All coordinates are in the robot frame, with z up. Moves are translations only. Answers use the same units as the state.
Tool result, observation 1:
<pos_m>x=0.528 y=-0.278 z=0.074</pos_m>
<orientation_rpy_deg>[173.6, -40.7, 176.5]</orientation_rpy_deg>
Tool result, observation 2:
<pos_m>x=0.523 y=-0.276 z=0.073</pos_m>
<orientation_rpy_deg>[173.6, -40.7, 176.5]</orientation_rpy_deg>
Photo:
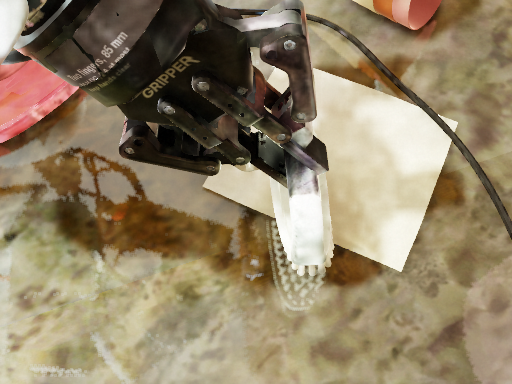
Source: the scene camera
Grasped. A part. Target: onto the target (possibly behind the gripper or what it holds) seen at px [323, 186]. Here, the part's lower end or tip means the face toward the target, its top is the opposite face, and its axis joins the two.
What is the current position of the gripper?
x=0.523 y=-0.276 z=0.073
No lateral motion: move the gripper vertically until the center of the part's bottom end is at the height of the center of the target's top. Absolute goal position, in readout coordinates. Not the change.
x=0.523 y=-0.276 z=0.058
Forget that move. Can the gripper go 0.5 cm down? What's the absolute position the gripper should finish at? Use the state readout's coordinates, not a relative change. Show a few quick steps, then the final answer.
Now at x=0.523 y=-0.276 z=0.073
Move by x=0.000 y=0.000 z=-0.005
x: 0.523 + 0.000 = 0.523
y: -0.276 + 0.000 = -0.276
z: 0.073 - 0.005 = 0.068
Final answer: x=0.523 y=-0.276 z=0.068
